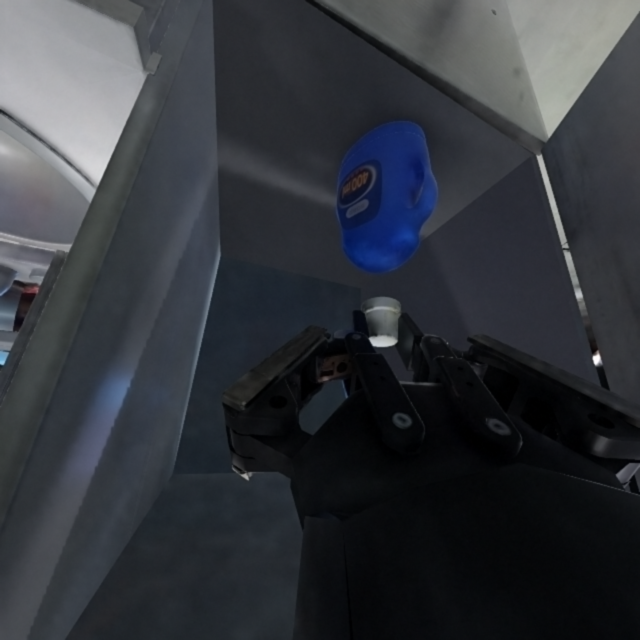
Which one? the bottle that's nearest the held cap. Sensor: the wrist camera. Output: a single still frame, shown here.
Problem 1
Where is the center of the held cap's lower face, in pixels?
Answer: (380,306)
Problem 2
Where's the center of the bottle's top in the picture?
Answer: (383,268)
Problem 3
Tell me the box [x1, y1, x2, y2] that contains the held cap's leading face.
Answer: [360, 296, 400, 315]
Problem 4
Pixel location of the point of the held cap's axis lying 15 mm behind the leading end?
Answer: (381,327)
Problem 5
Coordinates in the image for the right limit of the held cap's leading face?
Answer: (400,305)
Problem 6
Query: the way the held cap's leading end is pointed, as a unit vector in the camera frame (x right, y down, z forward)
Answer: [0.08, -0.90, 0.43]
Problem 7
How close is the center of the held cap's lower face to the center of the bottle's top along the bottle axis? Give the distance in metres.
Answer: 0.0283 m
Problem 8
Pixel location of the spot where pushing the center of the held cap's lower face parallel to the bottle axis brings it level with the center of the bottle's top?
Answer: (379,268)
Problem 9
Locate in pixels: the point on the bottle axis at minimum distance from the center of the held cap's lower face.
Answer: (384,306)
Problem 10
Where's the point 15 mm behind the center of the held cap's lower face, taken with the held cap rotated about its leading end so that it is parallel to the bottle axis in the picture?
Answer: (380,328)
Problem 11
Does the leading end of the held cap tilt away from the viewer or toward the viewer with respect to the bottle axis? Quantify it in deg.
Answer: 7° away
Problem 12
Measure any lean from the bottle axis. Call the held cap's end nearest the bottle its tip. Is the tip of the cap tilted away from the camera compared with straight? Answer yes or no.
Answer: yes
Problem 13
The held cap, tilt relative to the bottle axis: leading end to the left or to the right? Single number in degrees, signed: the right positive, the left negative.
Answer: 0
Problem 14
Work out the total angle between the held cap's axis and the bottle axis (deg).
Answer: 7
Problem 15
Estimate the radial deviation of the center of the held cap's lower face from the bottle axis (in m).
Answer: 0.0023
